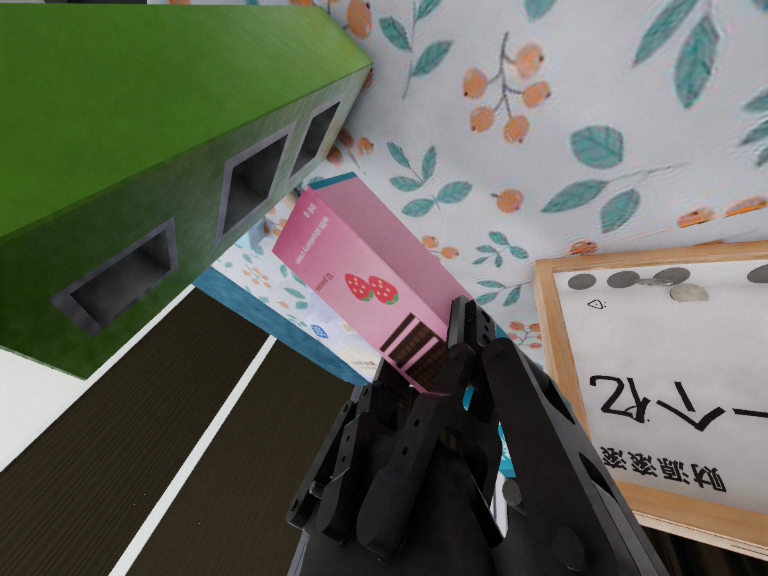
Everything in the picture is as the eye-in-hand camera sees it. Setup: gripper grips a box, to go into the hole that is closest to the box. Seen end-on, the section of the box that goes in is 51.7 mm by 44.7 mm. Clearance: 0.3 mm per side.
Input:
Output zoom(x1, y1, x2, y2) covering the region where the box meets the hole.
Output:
zoom(100, 20, 490, 410)
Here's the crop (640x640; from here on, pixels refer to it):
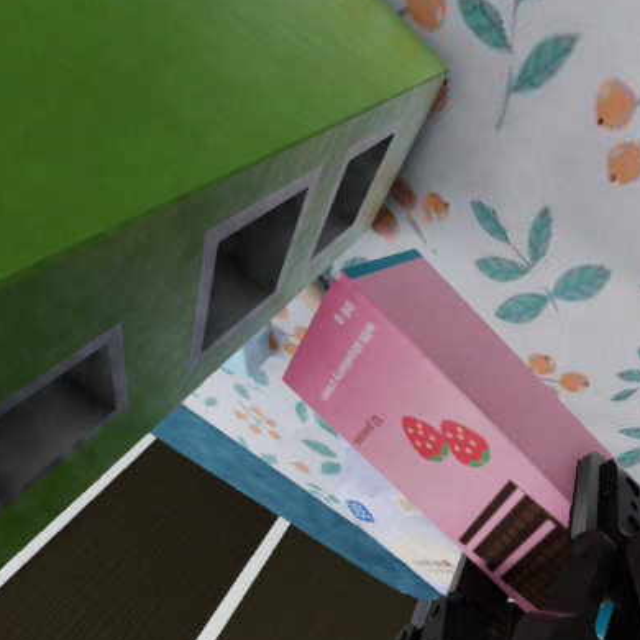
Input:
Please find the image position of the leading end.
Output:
(347, 312)
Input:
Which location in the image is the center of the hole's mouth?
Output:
(253, 272)
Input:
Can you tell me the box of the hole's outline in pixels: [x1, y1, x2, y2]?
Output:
[200, 185, 309, 354]
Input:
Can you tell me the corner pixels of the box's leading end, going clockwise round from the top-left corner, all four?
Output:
(335, 265), (415, 246), (354, 340), (277, 379)
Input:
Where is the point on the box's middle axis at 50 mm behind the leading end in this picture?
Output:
(446, 412)
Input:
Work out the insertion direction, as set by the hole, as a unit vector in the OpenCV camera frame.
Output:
[-0.77, -0.55, -0.30]
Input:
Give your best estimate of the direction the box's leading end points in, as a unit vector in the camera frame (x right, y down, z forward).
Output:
[-0.70, -0.70, -0.11]
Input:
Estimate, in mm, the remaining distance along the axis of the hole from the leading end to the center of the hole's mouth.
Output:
32.0 mm
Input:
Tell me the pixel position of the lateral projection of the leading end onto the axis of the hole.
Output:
(334, 332)
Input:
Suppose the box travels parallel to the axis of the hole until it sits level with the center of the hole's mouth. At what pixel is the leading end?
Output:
(263, 249)
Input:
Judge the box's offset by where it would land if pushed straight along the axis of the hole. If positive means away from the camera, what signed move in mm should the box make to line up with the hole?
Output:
+5.0 mm
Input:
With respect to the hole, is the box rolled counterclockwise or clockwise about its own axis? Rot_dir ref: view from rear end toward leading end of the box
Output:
clockwise
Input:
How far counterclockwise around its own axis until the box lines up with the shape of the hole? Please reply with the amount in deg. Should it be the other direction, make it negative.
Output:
8.4
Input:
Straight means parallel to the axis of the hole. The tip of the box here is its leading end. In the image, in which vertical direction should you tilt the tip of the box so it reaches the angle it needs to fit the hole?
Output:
Down
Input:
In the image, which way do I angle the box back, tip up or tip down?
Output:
Tip down
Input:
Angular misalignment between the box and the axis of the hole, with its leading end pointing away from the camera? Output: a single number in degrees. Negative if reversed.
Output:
11.9
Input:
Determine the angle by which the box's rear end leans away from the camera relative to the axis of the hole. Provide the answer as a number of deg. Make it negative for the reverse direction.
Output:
-11.9
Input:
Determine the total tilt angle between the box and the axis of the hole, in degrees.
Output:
14.8°
